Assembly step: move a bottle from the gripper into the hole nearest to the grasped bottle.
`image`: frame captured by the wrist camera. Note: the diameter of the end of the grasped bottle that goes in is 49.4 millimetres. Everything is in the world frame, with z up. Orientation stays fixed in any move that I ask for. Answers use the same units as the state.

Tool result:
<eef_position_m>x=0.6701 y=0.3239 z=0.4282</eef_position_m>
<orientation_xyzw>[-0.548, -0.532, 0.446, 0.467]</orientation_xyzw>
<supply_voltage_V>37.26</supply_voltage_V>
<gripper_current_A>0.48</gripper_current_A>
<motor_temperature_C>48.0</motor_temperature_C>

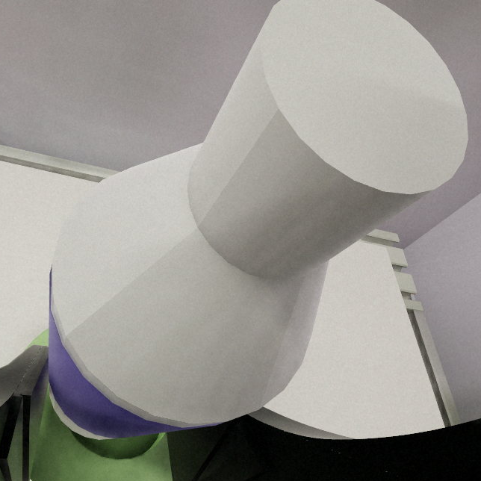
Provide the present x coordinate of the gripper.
0.6701
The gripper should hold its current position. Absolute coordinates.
x=0.6701 y=0.3239 z=0.4282
